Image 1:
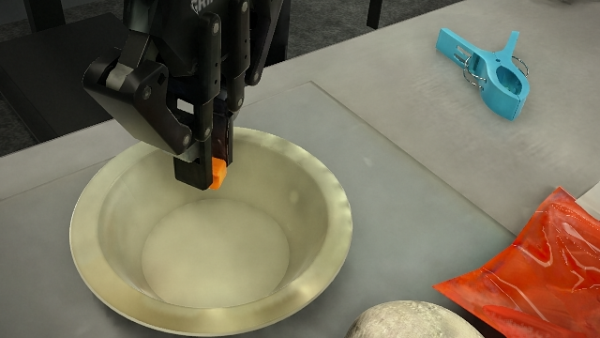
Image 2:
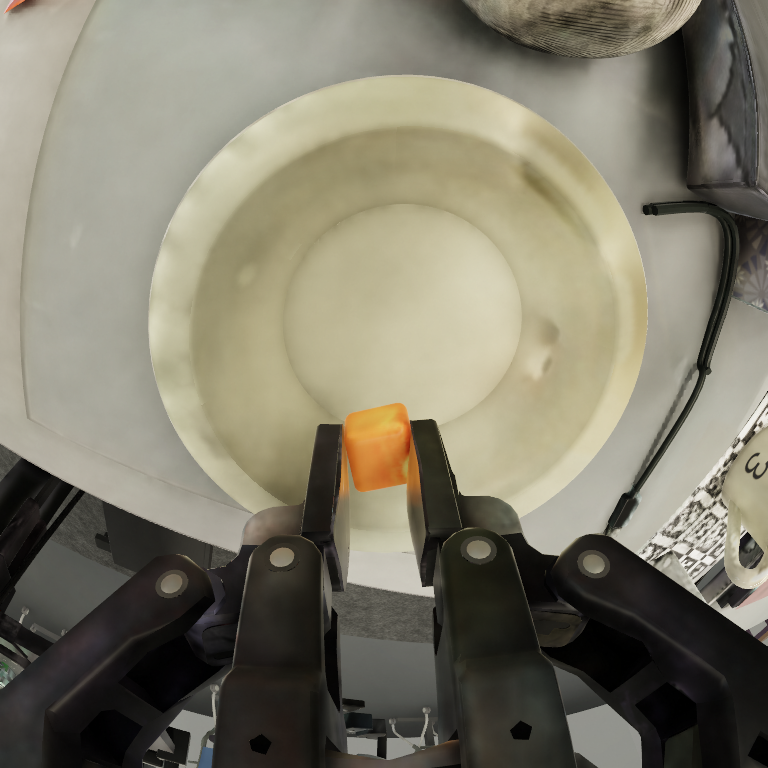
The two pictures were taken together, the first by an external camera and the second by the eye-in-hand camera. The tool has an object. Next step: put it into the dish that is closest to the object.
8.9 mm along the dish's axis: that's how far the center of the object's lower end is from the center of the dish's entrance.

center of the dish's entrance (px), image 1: [215, 211]
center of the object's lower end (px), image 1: [206, 179]
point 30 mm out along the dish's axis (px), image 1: [213, 173]
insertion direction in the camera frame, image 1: [-0.08, 0.73, 0.68]
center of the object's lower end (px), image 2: [379, 434]
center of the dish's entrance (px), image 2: [420, 374]
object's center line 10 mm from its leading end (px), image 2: [381, 459]
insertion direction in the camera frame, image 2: [-0.07, -0.46, 0.89]
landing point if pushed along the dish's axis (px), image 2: [377, 416]
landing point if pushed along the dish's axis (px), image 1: [207, 190]
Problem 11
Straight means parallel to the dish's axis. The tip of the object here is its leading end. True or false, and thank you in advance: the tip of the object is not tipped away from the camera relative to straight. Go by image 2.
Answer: True
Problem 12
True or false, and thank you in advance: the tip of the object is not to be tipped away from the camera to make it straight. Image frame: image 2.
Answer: False
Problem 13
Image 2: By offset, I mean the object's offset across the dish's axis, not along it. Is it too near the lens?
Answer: No
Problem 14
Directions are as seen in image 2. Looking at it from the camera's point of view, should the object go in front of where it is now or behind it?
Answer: front
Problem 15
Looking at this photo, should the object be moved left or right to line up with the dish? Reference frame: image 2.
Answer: It should be moved right.
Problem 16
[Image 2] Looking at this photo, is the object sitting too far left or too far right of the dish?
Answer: It's sitting too far left.
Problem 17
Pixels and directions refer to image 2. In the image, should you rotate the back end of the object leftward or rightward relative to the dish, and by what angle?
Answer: Rightward, 2°
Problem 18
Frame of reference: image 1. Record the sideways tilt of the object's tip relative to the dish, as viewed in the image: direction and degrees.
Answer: Right, 4°
